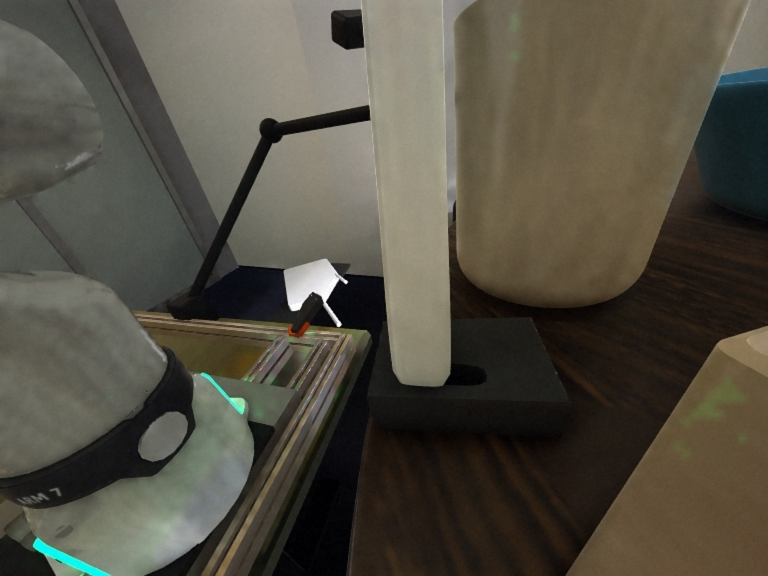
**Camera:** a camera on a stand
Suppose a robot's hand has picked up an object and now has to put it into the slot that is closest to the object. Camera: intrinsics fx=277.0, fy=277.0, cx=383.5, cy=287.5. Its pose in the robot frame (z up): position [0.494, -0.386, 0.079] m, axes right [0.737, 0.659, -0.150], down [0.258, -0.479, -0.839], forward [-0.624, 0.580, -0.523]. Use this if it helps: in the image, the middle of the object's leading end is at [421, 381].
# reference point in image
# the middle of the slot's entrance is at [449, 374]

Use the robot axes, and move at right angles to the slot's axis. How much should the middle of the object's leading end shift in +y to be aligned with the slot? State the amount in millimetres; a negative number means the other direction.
8

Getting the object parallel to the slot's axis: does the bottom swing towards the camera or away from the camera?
towards

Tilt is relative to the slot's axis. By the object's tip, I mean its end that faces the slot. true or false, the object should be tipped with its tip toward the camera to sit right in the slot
true

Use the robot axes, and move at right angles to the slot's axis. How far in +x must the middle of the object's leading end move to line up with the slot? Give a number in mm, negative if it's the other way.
4

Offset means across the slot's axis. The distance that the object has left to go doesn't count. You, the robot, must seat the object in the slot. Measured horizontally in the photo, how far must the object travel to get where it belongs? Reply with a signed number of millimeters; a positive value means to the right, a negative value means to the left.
+8 mm

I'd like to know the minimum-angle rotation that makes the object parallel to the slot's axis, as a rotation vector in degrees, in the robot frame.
[-1, -4, 0]

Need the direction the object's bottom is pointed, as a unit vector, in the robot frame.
[-0.07, 0.02, -1.00]

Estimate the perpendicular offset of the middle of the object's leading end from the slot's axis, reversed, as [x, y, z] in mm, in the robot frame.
[4.1, 7.6, 0.0]

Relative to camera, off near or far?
Near

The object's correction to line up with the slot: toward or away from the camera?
Away

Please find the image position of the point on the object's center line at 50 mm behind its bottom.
[411, 199]

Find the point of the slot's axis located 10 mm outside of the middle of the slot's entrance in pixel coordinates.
[448, 348]

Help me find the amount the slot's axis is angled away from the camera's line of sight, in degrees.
40°

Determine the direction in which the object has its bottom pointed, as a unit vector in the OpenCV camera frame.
[0.11, 0.81, 0.57]

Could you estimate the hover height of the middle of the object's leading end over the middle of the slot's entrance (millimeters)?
1 mm

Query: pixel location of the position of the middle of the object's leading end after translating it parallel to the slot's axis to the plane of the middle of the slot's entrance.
[422, 385]

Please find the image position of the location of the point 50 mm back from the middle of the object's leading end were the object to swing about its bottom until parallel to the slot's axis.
[399, 196]

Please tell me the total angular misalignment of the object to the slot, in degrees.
4°
